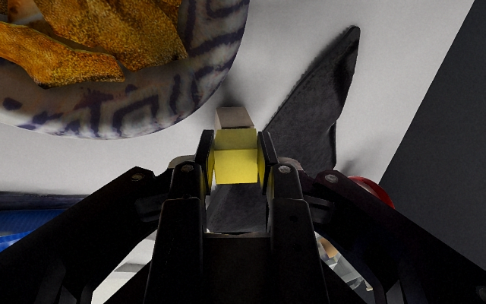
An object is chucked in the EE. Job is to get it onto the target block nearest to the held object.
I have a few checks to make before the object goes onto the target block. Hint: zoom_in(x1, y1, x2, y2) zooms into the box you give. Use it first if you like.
zoom_in(180, 100, 280, 200)
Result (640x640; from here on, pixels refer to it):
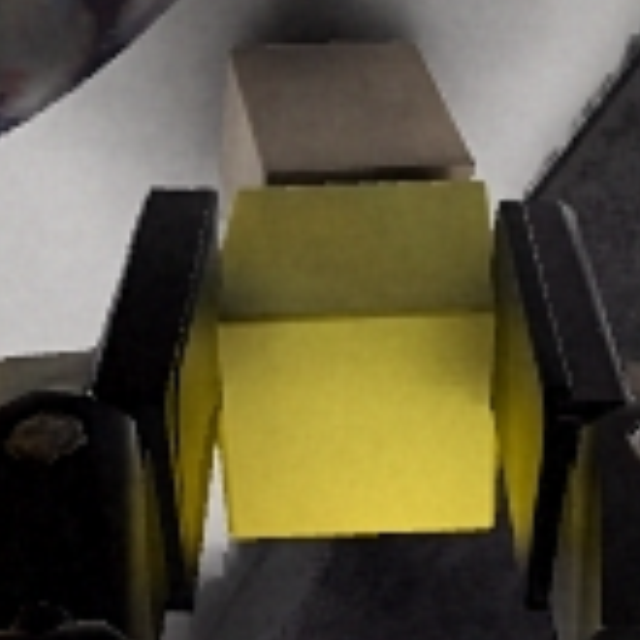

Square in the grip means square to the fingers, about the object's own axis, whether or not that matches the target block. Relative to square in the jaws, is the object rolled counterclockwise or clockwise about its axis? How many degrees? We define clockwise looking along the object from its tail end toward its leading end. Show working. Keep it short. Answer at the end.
Across its leading end, its midline runs from [242, 292] to [484, 283]
Square in the fingers, that would run from [242, 288] to [484, 288]
So it's rolled about 2° counterclockwise
Answer: 2 deg counterclockwise

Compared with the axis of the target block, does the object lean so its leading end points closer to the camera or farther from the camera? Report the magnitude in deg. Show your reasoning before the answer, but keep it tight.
Leading end at [363, 288]
20 mm back along its center line: [366, 384]
If it were straight, that would be at [411, 405]
The difference has a component of 29.8 px closer to the camera
At about 5.91 px/mm, that's 29.8 / 5.91 = 5.0 mm
Its tail end leans asin(5.0 / 20) = 14° that way, so its leading end points farther from the camera
Answer: 14 deg farther

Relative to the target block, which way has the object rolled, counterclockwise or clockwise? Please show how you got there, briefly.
Across its leading end, its midline runs from [242, 292] to [484, 283]
Matched to the target block, that would run from [242, 277] to [482, 298]
So it's rolled about 8° counterclockwise
Answer: Counterclockwise

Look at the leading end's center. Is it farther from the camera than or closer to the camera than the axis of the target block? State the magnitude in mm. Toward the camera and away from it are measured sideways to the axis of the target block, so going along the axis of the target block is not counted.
1.0 mm farther

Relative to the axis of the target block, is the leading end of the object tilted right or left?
Right

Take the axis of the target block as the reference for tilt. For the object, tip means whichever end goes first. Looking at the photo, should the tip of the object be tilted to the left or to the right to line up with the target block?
To the left.

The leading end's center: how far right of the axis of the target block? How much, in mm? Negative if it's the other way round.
-2.3

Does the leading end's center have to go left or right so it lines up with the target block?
Right

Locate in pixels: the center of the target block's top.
[363, 238]

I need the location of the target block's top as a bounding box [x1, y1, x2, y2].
[251, 161, 479, 313]

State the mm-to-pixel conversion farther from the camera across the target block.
5.9

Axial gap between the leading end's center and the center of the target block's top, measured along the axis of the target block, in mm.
7.1 mm

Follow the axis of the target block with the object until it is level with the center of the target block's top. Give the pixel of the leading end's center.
[348, 251]

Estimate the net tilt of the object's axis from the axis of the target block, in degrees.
18

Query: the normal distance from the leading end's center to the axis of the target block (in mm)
2.5
